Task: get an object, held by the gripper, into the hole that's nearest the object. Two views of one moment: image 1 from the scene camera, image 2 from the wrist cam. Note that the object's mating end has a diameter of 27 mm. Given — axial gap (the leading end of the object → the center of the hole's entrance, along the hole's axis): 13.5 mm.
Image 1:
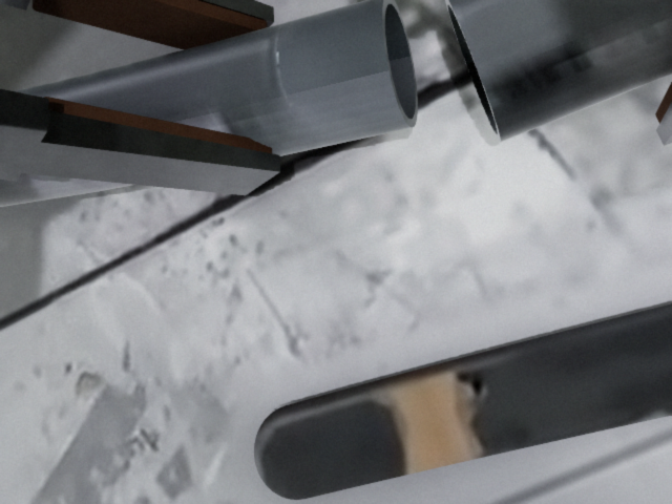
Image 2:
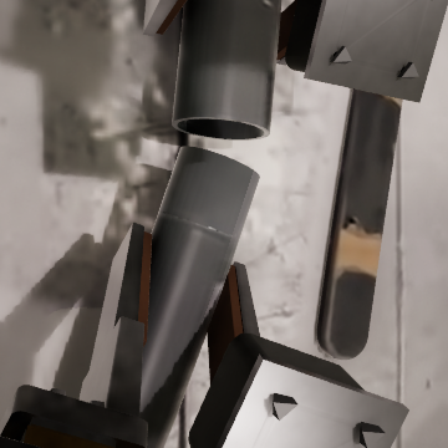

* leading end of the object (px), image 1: (401, 62)
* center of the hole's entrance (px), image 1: (474, 69)
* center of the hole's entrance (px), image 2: (220, 128)
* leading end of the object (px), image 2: (220, 163)
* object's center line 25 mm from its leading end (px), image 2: (192, 236)
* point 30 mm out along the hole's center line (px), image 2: (211, 217)
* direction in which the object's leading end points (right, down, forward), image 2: [0.35, -0.93, 0.09]
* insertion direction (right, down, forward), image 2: [0.10, -0.99, 0.06]
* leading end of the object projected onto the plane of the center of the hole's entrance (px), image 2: (224, 121)
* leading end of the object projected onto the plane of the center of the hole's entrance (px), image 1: (463, 34)
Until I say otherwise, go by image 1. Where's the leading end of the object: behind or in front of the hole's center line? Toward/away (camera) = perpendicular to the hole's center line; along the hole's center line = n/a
in front
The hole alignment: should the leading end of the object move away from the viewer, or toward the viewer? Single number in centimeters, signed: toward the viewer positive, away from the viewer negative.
-0.80
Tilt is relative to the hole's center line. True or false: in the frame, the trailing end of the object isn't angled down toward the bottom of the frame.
True
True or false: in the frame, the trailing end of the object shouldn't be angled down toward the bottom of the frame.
False
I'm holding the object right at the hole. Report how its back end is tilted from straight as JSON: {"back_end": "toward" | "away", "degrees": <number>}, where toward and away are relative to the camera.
{"back_end": "away", "degrees": 9.1}
